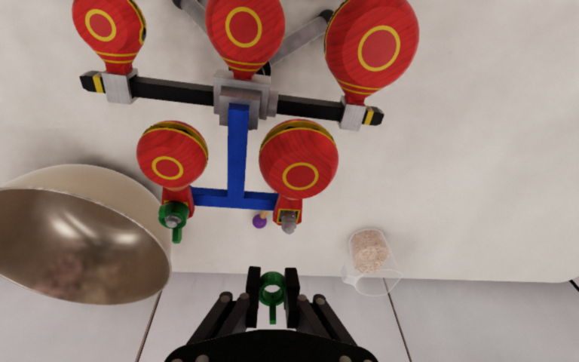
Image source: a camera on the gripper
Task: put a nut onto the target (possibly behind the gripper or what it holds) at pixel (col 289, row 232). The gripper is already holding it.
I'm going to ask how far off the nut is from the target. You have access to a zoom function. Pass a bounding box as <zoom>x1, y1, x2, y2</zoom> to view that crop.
<zoom>200, 200, 320, 320</zoom>
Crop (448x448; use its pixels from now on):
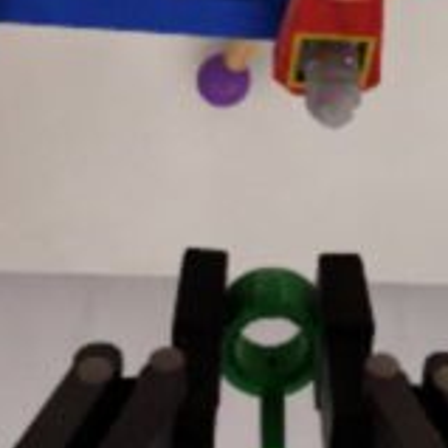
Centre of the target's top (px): (334, 122)
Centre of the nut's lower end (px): (270, 311)
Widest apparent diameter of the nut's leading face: 105 px
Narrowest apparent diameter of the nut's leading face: 90 px
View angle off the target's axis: 49°
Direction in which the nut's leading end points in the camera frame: [-0.07, -0.26, 0.96]
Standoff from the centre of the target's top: 31.5 mm
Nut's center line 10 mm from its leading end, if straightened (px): (268, 366)
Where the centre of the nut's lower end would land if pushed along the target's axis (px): (273, 165)
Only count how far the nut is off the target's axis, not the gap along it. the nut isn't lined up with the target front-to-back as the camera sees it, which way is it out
back, away from the camera
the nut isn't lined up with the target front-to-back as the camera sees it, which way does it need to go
forward, toward the camera
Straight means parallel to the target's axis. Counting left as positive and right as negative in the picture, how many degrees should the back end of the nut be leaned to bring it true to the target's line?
3°
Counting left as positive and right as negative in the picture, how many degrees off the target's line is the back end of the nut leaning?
-3°
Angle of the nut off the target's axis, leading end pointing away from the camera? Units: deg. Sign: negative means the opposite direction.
24
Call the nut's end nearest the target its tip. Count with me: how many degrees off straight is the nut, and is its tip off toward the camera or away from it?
24 degrees, away from the camera.
